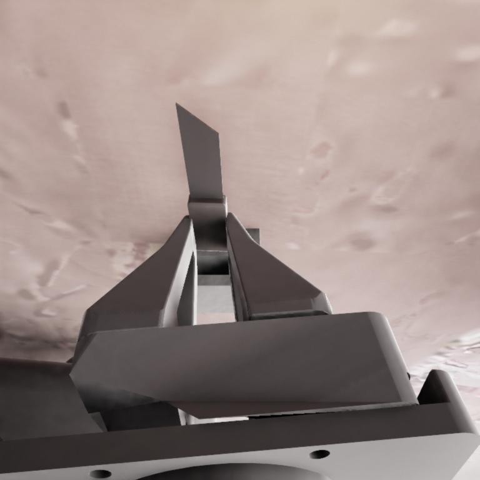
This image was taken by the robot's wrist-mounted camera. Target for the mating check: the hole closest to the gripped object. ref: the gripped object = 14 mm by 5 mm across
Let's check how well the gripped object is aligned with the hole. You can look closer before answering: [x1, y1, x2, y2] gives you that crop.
[120, 120, 310, 310]
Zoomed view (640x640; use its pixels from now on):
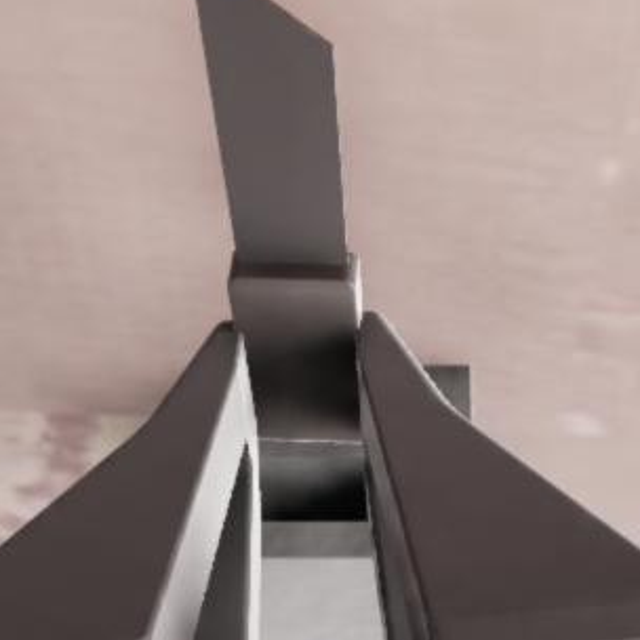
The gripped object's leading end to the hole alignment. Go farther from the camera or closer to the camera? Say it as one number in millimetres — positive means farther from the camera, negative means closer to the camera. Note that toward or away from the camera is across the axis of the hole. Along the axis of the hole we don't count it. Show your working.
Leading end at [311, 427], hole at [319, 488]
Gap along the axis ≈ 18.5 mm
Pushed straight in, it lands at [320, 508]
Its miss has a component of 20.0 px closer to the camera
Scale that way ≈ 6.18 px/mm
Offset = 20.0 / 6.18 = 3.2 mm
Answer: 3.2
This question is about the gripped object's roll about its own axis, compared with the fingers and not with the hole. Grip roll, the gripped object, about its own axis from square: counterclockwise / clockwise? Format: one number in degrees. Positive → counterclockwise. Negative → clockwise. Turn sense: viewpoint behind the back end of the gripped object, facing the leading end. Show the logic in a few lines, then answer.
Across its leading end, its midline runs from [255, 425] to [367, 429]
Square in the fingers, that would run from [254, 431] to [367, 423]
So it's rolled about 8° clockwise
Answer: -8
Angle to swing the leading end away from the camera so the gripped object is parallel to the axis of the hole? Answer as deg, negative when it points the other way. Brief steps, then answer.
If it were straight, the gripped object would be seen about 36° from end-on
It's seen about 36° from end-on
Its back end leans 36 - 36 = 0°
Answer: 0
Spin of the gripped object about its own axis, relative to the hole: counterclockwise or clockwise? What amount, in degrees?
2° clockwise
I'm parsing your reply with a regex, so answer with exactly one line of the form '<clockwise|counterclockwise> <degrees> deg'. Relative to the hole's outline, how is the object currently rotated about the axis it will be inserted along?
clockwise 2 deg
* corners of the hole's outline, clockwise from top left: [250, 456], [392, 456], [390, 521], [244, 521]
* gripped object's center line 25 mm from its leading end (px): [295, 294]
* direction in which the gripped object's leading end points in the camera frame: [0.02, 0.60, 0.80]
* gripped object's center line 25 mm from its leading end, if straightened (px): [295, 295]
